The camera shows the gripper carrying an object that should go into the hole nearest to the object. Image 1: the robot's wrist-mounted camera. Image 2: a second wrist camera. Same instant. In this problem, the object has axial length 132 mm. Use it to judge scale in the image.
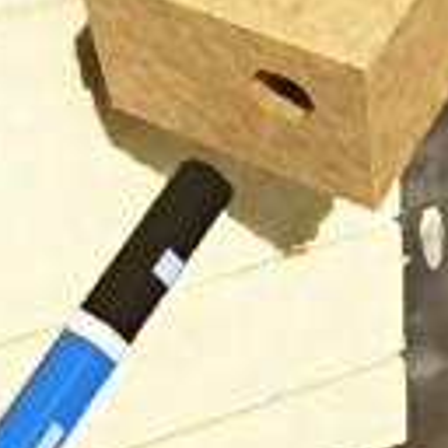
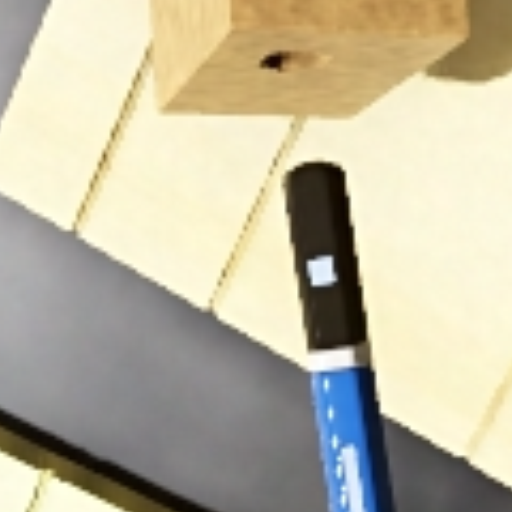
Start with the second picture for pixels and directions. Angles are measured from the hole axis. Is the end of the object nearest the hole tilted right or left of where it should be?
left
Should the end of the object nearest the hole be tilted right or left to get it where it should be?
right
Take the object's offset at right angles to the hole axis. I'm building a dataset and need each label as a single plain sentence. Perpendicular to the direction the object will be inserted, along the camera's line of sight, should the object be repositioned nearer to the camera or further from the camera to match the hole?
It should be repositioned nearer to the camera.
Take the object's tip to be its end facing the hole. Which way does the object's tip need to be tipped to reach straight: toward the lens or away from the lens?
Away from the lens, by 5.4°.
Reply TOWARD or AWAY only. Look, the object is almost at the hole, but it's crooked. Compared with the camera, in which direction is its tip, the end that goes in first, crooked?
TOWARD
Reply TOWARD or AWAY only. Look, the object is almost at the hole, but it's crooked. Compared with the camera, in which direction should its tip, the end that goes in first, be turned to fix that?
AWAY
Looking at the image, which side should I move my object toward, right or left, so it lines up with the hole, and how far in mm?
Left, 1 mm
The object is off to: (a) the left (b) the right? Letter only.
b
